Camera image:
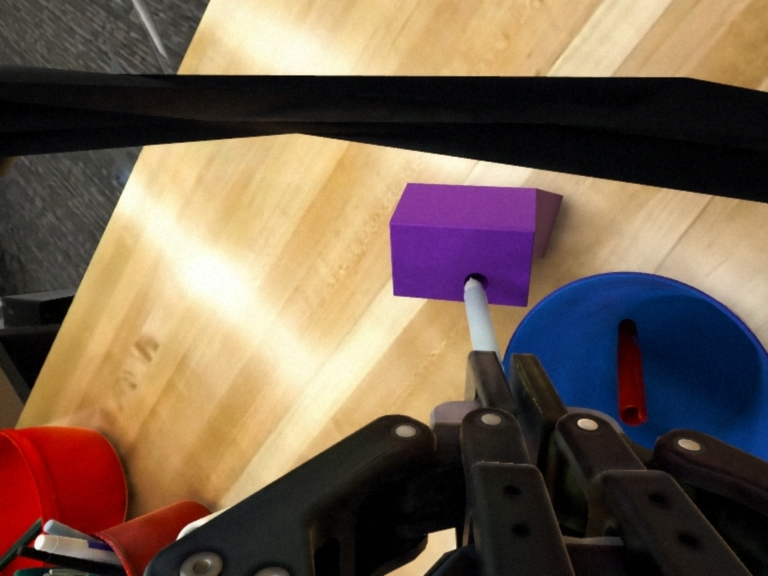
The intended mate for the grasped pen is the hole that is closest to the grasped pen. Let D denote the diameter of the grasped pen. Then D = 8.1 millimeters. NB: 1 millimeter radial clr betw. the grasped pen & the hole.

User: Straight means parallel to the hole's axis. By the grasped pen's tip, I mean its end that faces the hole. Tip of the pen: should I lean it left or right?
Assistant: Right.

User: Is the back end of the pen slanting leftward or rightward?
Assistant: It slants rightward.

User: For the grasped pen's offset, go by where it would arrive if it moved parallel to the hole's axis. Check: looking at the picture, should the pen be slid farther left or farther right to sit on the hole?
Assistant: Farther right

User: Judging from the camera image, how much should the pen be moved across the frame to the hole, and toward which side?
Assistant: 2 mm toward the right

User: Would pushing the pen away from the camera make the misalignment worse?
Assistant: No

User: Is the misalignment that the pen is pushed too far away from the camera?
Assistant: No

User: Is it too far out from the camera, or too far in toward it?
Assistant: Too far in toward the camera, 7 mm.

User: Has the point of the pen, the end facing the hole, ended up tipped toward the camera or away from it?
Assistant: Away from it
